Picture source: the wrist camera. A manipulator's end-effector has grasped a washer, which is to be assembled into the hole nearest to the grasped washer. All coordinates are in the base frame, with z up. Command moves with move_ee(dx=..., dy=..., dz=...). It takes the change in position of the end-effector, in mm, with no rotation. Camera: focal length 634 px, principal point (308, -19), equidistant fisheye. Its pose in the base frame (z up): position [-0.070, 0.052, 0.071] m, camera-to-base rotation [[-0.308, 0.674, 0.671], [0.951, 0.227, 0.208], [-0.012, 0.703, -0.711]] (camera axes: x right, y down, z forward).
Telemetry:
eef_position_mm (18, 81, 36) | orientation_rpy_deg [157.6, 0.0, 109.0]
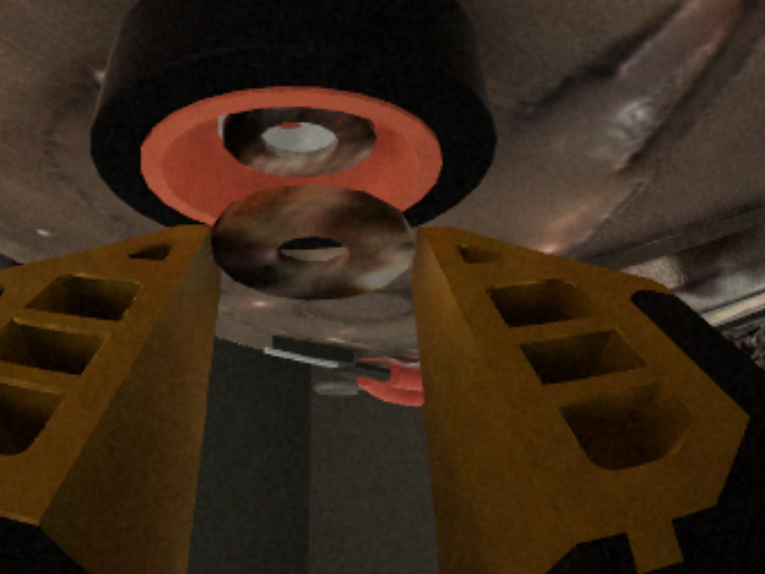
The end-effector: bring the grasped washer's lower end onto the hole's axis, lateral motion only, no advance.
move_ee(dx=7, dy=-2, dz=0)
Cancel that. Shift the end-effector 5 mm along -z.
move_ee(dx=0, dy=0, dz=-5)
